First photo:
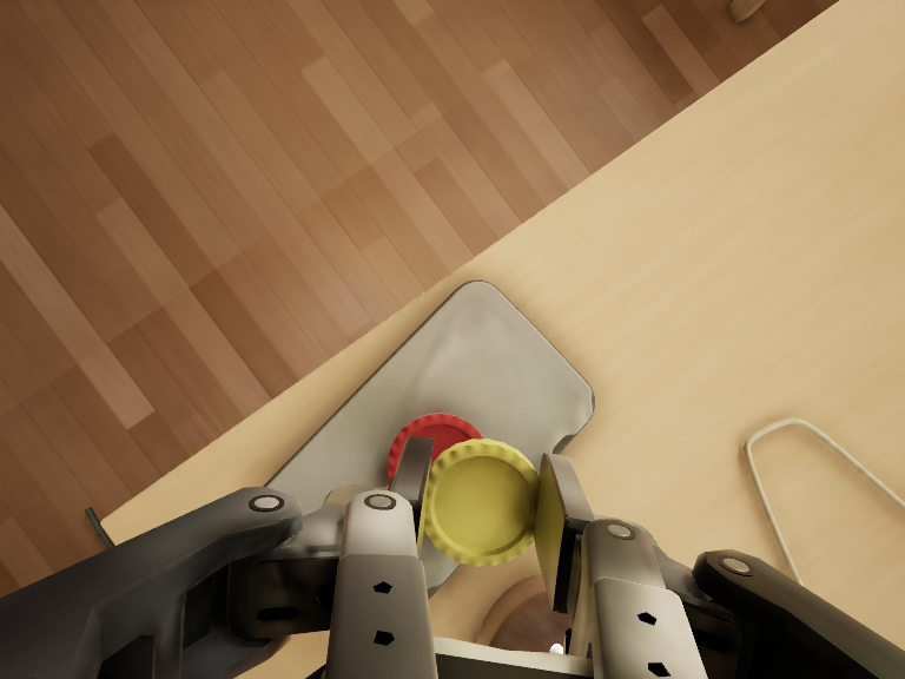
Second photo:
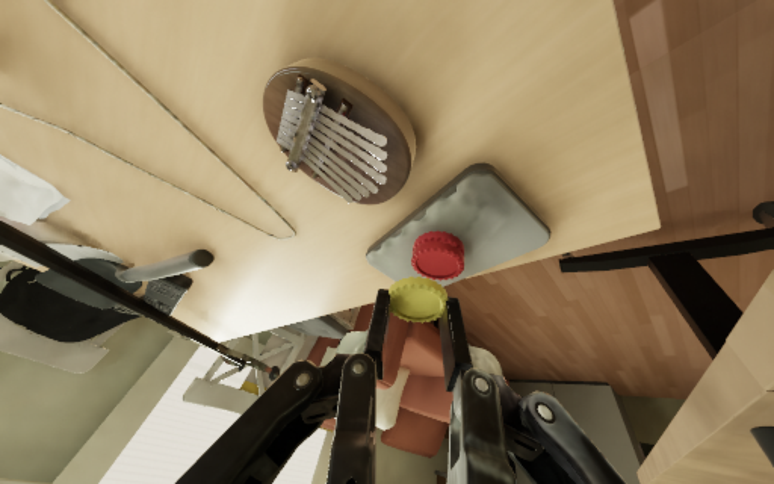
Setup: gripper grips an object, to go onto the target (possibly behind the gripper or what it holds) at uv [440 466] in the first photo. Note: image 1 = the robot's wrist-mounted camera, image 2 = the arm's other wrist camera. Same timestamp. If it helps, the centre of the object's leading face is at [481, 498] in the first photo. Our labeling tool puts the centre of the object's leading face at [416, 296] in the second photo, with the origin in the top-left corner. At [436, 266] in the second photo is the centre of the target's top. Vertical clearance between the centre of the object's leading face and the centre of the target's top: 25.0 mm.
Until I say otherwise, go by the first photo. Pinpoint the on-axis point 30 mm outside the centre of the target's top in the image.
[449, 484]

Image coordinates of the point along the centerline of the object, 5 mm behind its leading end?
[482, 505]

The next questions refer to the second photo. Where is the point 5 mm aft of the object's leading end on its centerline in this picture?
[416, 304]

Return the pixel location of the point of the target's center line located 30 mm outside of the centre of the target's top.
[432, 311]

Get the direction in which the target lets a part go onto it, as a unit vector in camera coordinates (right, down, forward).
[0.22, -0.73, 0.65]

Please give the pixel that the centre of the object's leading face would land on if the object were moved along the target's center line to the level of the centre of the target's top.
[422, 260]

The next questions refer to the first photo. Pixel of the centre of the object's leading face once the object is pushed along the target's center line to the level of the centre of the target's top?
[468, 481]

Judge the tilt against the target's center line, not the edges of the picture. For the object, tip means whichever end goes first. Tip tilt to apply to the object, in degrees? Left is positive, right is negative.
+6.9°

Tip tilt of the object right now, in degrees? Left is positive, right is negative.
-6.9°

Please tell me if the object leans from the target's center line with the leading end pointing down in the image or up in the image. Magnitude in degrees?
up, 8.7 deg

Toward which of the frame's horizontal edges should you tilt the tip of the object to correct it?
Toward the bottom edge

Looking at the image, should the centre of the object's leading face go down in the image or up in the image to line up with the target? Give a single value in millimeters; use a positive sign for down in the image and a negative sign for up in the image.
-4.5

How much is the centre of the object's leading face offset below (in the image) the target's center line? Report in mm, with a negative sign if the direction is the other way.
4.5

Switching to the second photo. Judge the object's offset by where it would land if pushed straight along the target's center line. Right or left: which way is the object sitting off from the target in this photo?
left

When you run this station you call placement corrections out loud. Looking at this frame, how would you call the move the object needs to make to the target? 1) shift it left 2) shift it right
2
